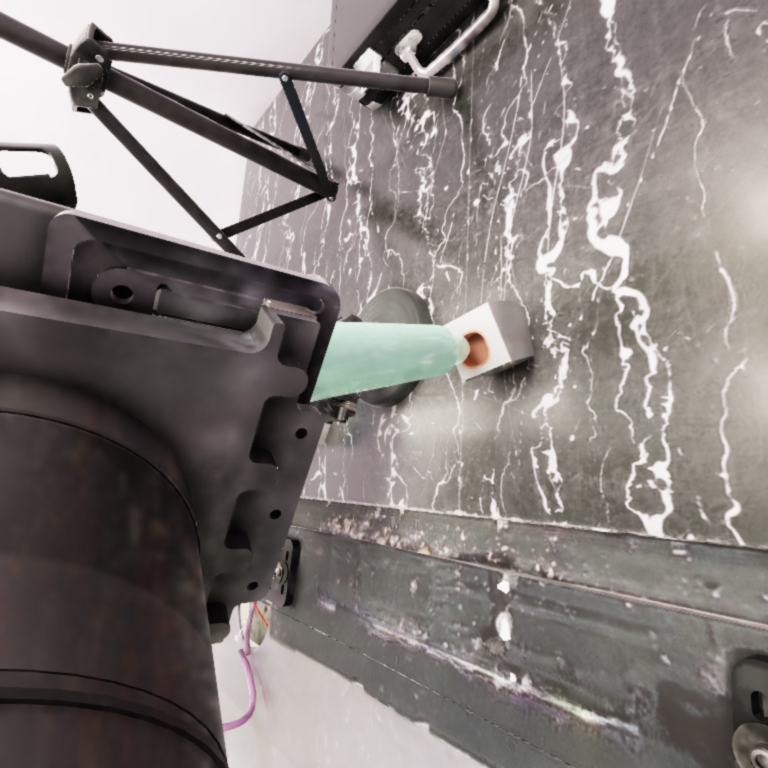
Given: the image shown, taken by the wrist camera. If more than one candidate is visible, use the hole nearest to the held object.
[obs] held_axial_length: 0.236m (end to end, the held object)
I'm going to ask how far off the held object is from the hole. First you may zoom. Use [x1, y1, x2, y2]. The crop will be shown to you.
[390, 250, 530, 390]
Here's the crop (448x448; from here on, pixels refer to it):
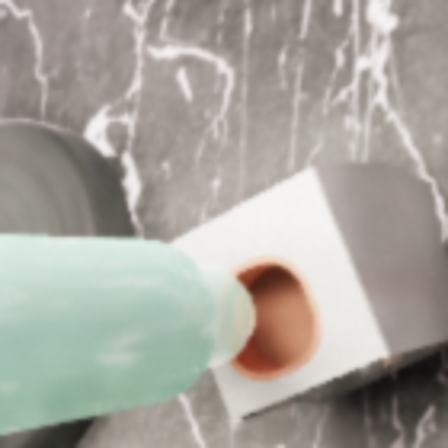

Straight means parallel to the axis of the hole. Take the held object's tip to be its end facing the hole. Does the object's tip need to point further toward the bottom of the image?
No

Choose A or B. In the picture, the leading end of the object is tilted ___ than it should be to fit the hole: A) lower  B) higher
A

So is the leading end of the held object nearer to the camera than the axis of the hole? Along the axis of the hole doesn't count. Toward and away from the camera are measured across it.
No

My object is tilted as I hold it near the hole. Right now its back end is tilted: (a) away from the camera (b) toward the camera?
b

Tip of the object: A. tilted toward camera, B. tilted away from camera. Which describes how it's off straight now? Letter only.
B
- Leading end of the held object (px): (221, 316)
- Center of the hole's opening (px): (264, 318)
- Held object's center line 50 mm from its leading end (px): (109, 325)
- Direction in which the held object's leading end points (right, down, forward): [0.55, -0.10, 0.83]
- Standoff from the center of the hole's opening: 2.8 mm
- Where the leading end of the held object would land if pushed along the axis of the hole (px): (228, 314)
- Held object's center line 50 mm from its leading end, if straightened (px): (83, 342)
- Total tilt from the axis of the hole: 8°
